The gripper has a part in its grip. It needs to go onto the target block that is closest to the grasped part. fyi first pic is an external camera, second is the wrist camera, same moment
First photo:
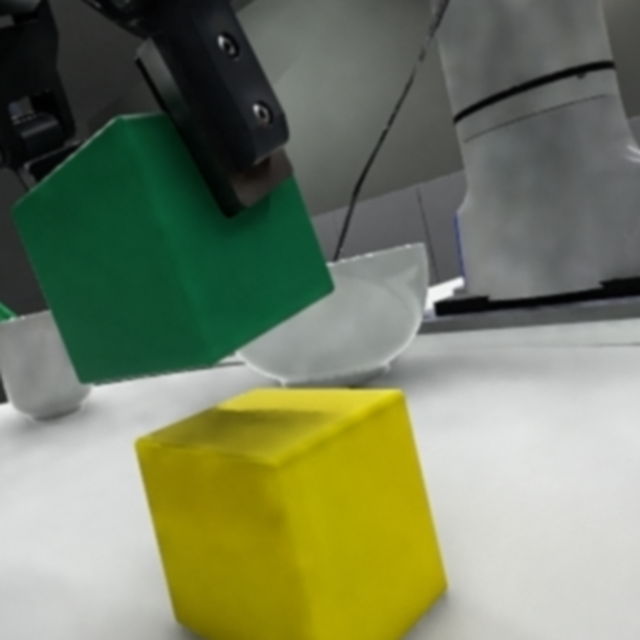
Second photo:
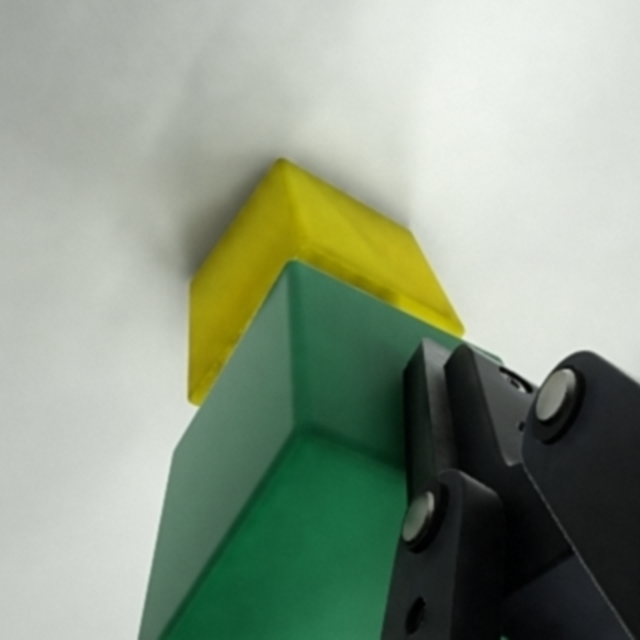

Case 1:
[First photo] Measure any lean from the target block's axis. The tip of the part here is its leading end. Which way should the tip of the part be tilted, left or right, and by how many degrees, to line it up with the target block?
Left, 8 degrees
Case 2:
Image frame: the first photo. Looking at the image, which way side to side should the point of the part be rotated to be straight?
Left
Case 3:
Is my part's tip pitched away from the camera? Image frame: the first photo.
Yes.
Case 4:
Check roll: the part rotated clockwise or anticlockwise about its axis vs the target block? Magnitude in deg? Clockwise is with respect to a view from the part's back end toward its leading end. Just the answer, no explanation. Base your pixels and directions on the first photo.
anticlockwise, 5 degrees
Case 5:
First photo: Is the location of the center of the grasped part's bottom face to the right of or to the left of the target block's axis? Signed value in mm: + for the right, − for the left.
-10
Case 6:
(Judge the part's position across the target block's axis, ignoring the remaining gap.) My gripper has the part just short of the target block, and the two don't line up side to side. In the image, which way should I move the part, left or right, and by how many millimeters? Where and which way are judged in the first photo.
Right, 10 mm
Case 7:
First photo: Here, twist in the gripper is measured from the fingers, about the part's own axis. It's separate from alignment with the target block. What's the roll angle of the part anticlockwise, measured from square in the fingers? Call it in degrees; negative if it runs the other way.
+1
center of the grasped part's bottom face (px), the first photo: [205, 340]
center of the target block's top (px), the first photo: [261, 414]
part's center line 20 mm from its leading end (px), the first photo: [177, 267]
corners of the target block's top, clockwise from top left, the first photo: [129, 439], [256, 387], [406, 387], [271, 462]
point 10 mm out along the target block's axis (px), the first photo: [252, 376]
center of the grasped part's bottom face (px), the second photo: [337, 403]
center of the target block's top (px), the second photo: [330, 368]
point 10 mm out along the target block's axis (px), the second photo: [337, 398]
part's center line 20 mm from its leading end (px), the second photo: [347, 474]
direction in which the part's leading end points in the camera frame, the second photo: [-0.10, -0.32, 0.94]
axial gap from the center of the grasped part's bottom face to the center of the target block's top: 21 mm
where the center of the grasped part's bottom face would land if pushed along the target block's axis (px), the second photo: [321, 337]
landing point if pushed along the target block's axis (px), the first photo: [224, 422]
